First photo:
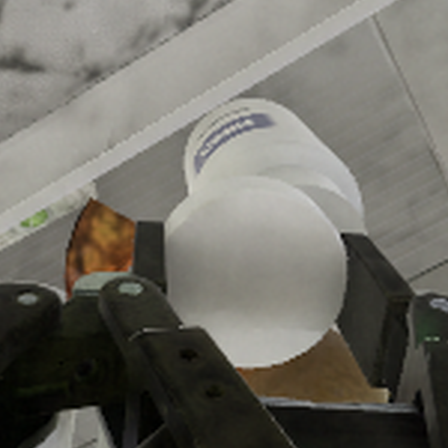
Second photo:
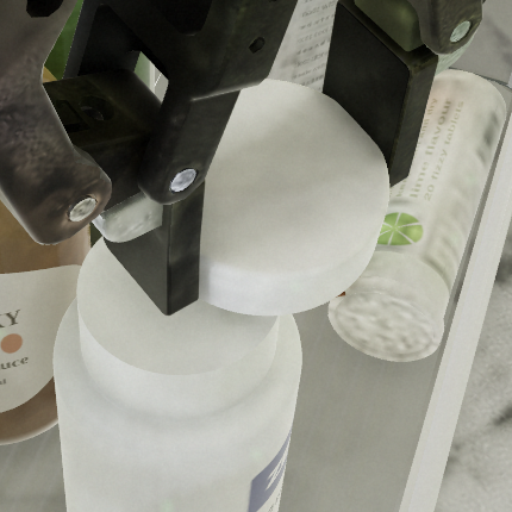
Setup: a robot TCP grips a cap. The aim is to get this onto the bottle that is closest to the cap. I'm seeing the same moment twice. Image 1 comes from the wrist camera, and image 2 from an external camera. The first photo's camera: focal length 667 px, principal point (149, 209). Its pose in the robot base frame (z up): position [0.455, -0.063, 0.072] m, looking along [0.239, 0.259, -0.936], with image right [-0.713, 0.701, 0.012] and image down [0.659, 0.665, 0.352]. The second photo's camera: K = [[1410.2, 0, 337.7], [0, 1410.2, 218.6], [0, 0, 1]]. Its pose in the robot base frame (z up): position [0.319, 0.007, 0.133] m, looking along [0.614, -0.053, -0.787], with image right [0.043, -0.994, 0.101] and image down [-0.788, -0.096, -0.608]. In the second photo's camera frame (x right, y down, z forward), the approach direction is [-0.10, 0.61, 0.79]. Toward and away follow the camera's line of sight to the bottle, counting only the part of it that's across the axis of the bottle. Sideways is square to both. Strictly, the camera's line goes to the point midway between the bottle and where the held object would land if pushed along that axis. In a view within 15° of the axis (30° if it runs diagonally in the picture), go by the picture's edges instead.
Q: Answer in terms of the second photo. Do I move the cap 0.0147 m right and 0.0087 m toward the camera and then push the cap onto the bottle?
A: Not yet. That move goes the wrong way. Swing the cap's tail end 3° left and 3° away from the camera, pivoting on its leading end. Shift the cap 0.0147 m left and 0.0087 m toward the camera. Then slide it straight on.
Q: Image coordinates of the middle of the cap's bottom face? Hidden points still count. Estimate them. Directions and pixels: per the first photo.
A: (244, 263)
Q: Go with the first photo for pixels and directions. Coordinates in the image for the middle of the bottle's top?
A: (295, 252)
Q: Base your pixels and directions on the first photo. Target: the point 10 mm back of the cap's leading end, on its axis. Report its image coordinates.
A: (250, 277)
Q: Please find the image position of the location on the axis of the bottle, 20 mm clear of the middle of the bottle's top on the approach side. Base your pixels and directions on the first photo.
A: (313, 285)
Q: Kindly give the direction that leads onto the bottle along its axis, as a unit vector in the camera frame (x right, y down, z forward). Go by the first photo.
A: [-0.01, -0.35, 0.94]
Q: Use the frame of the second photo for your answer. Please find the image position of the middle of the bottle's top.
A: (180, 286)
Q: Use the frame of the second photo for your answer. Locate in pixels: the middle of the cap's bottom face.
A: (260, 212)
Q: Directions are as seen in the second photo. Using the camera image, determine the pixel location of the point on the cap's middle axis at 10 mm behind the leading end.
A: (265, 183)
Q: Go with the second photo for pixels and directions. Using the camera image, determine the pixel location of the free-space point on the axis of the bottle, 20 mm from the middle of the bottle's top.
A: (181, 225)
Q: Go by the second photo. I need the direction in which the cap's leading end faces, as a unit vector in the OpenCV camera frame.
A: [-0.15, 0.56, 0.82]
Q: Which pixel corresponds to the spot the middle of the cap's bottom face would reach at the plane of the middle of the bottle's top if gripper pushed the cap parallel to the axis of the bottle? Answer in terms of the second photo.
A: (256, 255)
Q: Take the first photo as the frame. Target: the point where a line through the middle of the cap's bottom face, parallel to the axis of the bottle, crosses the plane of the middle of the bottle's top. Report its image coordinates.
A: (237, 241)
